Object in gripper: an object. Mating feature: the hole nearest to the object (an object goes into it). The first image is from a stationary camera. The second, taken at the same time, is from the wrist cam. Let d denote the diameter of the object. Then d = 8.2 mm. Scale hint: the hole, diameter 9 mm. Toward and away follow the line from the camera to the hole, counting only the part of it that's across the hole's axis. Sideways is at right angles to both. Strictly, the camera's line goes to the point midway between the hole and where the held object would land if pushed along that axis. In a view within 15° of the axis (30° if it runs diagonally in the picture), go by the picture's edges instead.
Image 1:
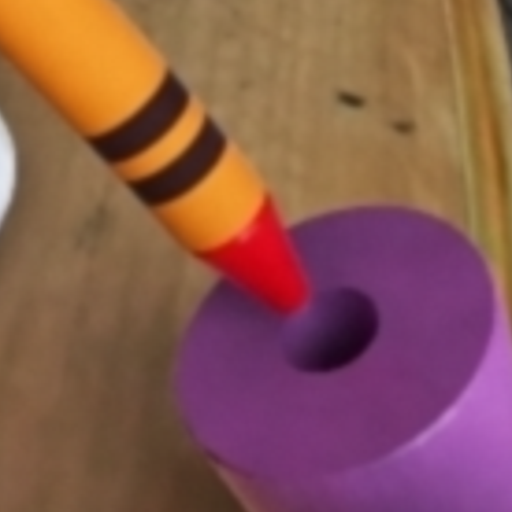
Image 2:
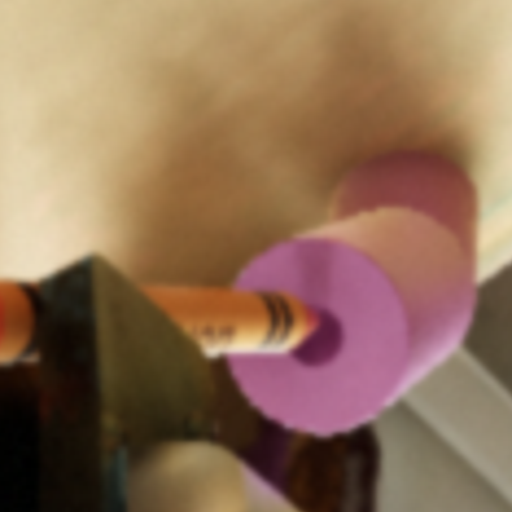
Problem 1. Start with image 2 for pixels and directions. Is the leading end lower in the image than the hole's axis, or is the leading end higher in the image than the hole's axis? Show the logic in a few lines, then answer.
Leading end at [308, 321], hole at [314, 336]
Gap along the axis ≈ 2.4 mm
Pushed straight in, it lands at [313, 318]
Its miss has a component of 16.5 px toward the top of the picture
Scale that way ≈ 6.86 px/mm
Offset = 16.5 / 6.86 = 2.4 mm
Answer: Higher
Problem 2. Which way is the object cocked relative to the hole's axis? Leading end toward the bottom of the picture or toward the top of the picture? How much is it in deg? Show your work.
Leading end at [308, 321]
50 mm back along its center line: [150, 321]
If it were straight, that would be at [176, 389]
The difference has a component of 73.1 px toward the top of the picture
At about 8.68 px/mm, that's 73.1 / 8.68 = 8.4 mm
Its back end leans asin(8.4 / 50) = 10° that way, so its leading end points toward the bottom of the picture
Answer: Down, 10°
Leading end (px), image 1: [295, 302]
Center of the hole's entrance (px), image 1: [328, 329]
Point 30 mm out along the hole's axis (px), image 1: [162, 44]
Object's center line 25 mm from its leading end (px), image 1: [110, 84]
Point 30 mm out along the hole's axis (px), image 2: [244, 375]
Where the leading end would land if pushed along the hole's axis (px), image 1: [305, 320]
